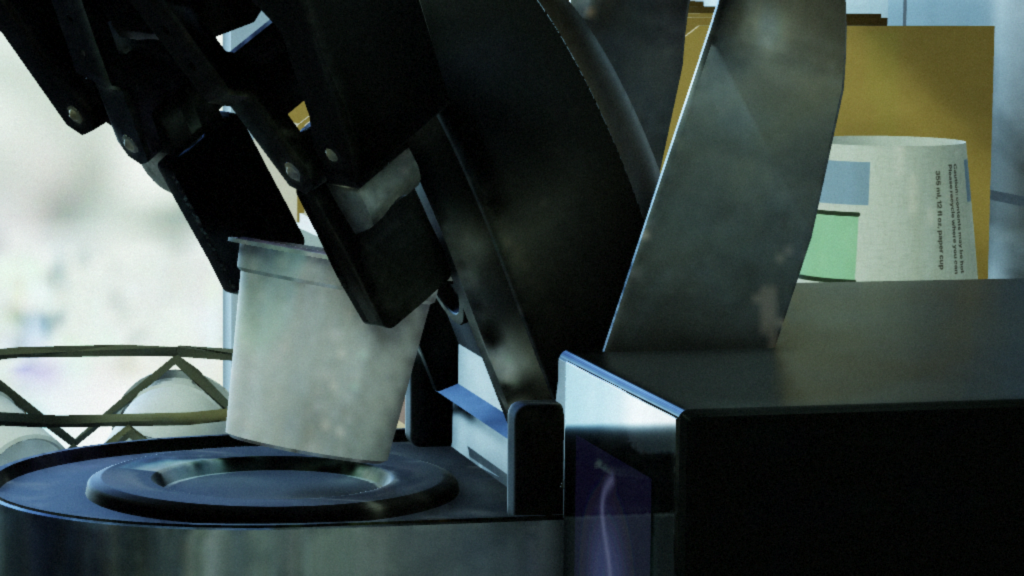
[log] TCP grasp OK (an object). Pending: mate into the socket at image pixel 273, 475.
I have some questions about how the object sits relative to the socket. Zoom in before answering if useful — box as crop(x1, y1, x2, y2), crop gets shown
crop(100, 66, 610, 576)
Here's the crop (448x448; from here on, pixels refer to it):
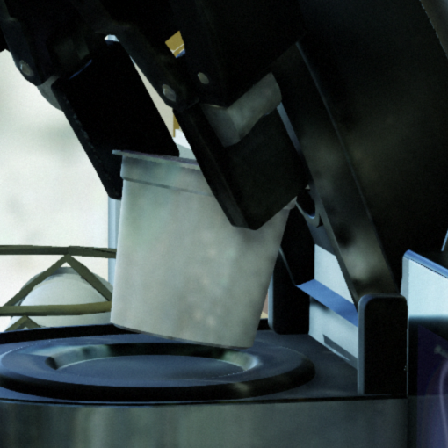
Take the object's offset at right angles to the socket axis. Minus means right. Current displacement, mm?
-7 mm
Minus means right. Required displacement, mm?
7 mm
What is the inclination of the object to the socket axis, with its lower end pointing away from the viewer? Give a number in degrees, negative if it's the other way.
-6
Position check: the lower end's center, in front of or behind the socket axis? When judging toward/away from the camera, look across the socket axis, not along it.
In front
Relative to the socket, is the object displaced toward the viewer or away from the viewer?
Toward the viewer
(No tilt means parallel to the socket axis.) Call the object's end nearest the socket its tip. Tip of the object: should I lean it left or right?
Right.
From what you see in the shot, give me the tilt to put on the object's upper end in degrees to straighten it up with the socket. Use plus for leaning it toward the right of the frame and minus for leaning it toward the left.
-10°
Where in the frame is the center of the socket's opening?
[152, 359]
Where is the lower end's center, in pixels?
[181, 336]
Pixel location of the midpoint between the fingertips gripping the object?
[214, 199]
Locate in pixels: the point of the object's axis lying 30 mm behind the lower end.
[201, 220]
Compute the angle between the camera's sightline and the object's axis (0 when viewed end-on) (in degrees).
86°
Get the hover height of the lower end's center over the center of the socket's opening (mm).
8 mm
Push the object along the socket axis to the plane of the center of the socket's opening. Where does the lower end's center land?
[180, 368]
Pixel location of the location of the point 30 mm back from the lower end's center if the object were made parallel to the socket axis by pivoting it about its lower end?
[181, 219]
